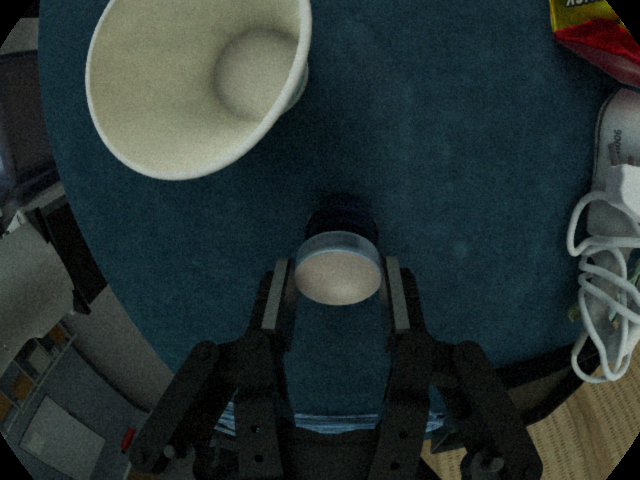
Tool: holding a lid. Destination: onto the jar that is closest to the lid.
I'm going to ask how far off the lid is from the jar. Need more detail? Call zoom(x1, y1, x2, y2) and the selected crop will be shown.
zoom(280, 170, 430, 320)
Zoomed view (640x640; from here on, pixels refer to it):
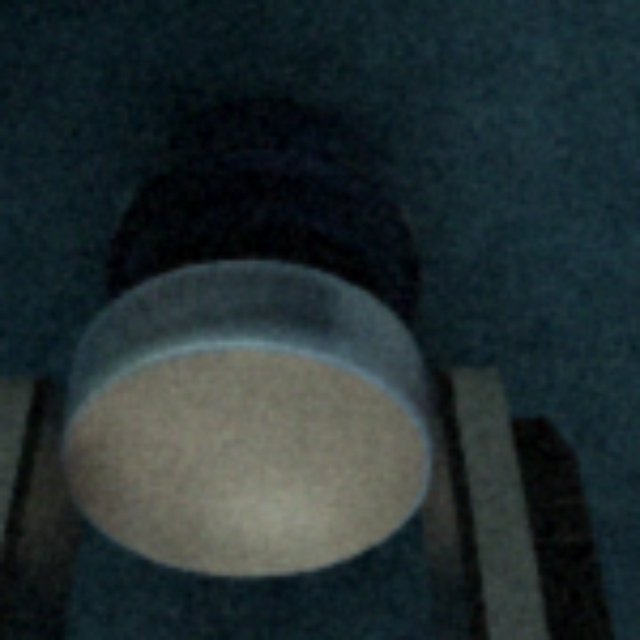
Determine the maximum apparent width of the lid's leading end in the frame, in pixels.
353 px
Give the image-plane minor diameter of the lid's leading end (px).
239 px
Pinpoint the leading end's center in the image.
x=247, y=393
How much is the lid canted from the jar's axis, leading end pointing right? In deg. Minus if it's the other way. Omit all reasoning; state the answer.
-1
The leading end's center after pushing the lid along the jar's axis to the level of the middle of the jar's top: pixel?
x=249, y=339
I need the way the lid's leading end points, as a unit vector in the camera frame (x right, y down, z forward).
[0.06, -0.68, 0.73]
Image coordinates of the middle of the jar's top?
x=262, y=339
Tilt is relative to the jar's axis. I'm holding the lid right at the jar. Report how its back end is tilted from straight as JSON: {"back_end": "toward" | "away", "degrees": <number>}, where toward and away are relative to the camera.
{"back_end": "away", "degrees": 12}
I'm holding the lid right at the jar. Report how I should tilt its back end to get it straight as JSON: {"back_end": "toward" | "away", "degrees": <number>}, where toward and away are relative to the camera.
{"back_end": "toward", "degrees": 12}
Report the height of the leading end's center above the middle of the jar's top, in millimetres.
11 mm
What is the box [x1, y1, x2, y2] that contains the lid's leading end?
[71, 259, 423, 499]
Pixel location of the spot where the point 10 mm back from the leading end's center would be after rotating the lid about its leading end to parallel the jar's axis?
x=245, y=447
